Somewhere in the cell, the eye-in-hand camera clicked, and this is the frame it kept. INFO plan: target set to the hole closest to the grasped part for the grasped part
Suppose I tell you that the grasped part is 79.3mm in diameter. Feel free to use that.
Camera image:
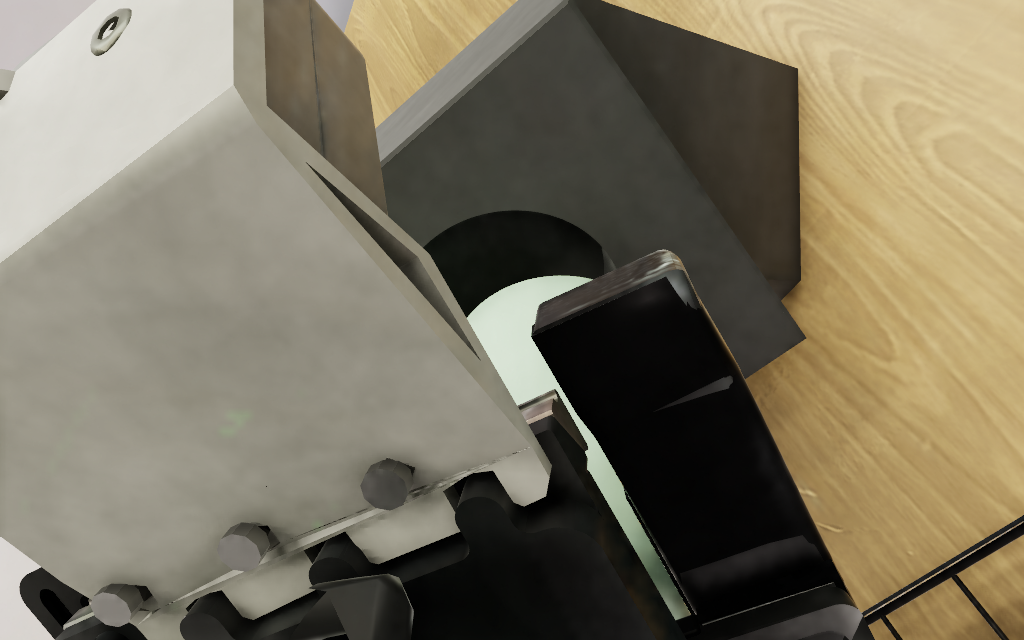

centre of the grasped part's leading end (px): (559, 373)
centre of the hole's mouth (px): (510, 320)
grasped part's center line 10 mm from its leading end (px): (560, 389)
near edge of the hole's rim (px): (479, 214)
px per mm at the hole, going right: 2.9
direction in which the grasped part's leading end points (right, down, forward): [0.02, -0.51, 0.86]
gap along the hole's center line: 8 mm
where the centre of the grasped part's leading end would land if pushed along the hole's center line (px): (555, 360)
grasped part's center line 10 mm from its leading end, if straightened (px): (564, 389)
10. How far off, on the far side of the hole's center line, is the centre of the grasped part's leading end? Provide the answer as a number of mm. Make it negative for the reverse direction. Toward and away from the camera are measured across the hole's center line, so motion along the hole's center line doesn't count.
22
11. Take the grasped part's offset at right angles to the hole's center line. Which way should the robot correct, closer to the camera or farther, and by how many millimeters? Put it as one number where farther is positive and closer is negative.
-22 mm
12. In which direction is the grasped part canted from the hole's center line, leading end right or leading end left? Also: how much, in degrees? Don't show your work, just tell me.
right, 8 deg
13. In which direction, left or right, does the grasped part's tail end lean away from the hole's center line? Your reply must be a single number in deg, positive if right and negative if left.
-8
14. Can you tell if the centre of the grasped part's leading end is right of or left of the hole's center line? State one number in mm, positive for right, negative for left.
12
